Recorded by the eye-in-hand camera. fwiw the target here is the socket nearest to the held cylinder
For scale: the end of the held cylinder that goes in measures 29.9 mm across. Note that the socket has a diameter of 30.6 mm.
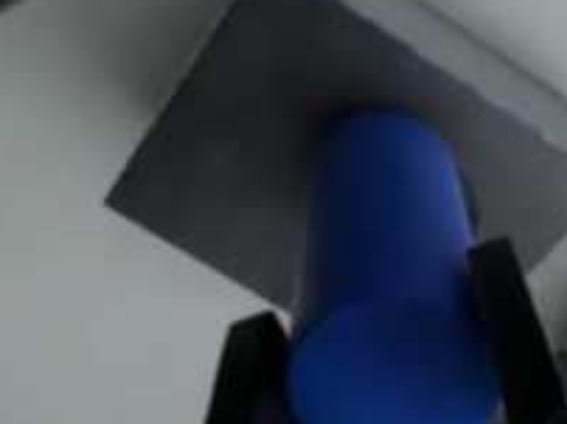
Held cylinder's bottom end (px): (381, 178)
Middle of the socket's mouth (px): (406, 216)
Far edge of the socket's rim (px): (409, 278)
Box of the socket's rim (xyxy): [333, 150, 479, 278]
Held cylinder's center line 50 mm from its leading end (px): (389, 343)
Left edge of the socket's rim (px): (333, 219)
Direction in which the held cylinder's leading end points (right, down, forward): [0.06, -0.39, 0.92]
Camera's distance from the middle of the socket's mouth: 17.8 cm
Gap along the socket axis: 4 mm
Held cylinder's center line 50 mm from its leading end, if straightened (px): (386, 336)
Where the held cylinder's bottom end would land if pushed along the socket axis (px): (381, 170)
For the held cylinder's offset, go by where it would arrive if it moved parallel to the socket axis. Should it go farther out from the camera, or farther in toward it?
Farther out from the camera, 11 mm.
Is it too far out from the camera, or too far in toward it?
Too far in toward the camera, 11 mm.
